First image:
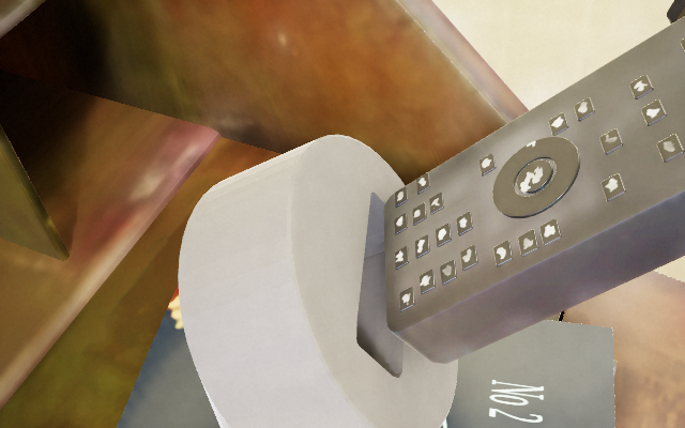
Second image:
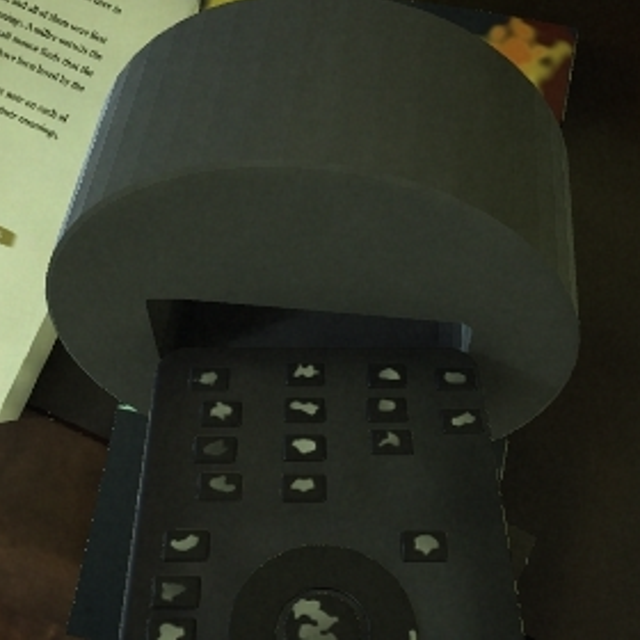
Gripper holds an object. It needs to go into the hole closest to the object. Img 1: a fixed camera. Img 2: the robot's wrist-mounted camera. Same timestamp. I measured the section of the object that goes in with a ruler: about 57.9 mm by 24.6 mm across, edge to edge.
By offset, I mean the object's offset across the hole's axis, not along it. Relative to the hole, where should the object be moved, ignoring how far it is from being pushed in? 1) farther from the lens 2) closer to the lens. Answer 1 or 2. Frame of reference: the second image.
2
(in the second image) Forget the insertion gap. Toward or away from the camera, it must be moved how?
Toward the camera
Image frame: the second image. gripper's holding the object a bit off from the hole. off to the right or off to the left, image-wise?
to the right
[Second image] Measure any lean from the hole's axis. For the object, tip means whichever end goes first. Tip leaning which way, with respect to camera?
Away from the camera.
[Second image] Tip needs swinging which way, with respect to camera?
Toward the camera.
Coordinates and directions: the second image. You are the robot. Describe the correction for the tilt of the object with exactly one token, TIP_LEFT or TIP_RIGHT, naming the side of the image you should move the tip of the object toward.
TIP_RIGHT
